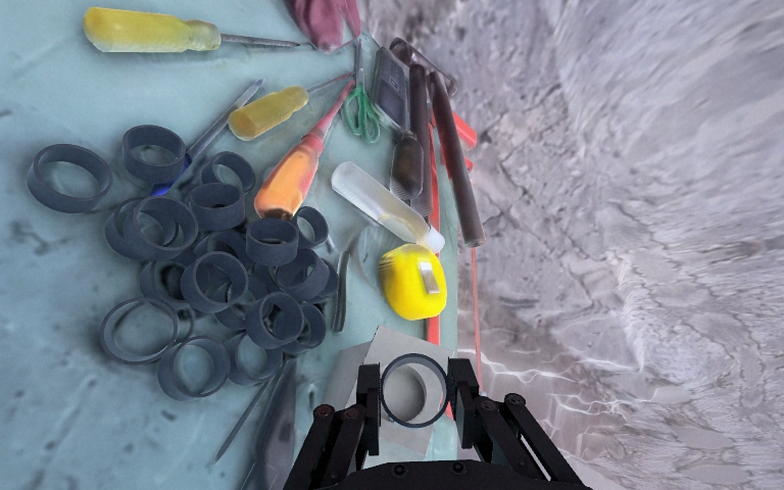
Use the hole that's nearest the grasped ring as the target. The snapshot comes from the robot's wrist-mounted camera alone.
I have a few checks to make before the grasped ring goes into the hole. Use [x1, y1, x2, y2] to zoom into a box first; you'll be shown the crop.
[290, 310, 470, 490]
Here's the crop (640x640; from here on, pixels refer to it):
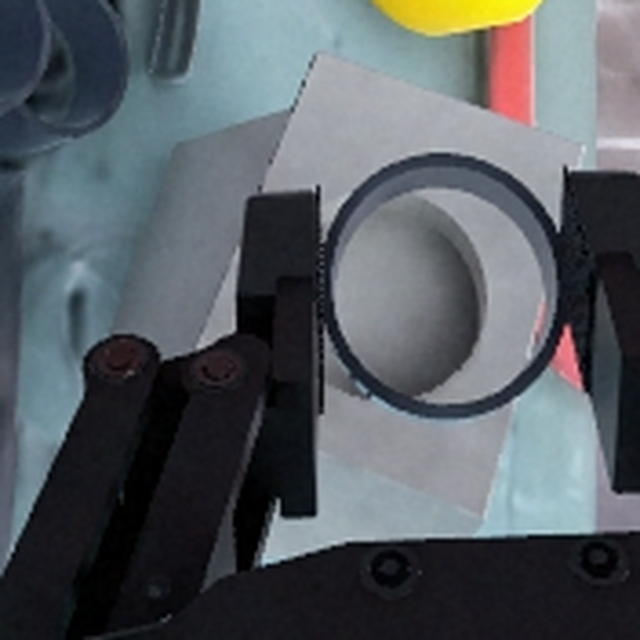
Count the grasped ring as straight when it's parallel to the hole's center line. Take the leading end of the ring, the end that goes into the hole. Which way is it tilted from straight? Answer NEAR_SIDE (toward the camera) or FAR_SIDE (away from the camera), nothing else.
FAR_SIDE
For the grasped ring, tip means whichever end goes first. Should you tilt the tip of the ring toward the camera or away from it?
toward
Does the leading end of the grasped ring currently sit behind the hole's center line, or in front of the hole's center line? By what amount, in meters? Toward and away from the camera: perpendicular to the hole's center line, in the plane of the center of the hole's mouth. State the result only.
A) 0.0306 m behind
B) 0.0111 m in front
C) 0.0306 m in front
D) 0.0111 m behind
B
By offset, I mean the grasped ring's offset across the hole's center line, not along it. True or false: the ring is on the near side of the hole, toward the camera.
True
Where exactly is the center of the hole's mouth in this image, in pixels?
(383, 290)
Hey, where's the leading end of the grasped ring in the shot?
(439, 295)
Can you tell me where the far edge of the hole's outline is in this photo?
(415, 194)
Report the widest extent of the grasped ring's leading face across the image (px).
250
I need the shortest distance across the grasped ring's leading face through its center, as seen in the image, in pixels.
233
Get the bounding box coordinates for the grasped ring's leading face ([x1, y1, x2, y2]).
[322, 175, 556, 424]
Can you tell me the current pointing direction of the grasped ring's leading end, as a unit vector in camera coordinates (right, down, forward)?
[0.01, 0.45, 0.89]
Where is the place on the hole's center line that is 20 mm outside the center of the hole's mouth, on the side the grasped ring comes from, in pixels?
(395, 247)
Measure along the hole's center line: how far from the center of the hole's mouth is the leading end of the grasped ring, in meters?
0.0412 m
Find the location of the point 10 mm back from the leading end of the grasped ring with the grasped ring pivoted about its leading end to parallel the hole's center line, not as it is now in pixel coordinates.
(449, 270)
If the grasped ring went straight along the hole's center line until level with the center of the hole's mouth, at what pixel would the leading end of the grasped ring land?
(408, 379)
